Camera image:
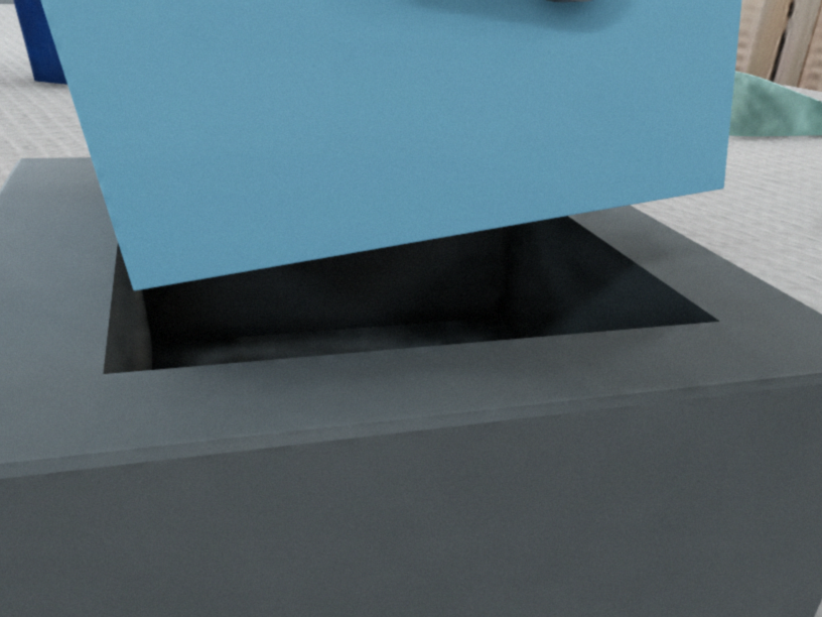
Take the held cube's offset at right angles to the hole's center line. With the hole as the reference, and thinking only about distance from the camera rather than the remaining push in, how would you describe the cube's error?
Further from the camera than the target
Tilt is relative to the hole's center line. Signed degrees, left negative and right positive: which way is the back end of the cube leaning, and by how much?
-8°
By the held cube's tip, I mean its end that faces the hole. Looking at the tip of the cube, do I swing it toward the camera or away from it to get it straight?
Away
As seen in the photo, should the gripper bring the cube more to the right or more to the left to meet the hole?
It should bring it more to the left.
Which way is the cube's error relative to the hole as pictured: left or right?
Right
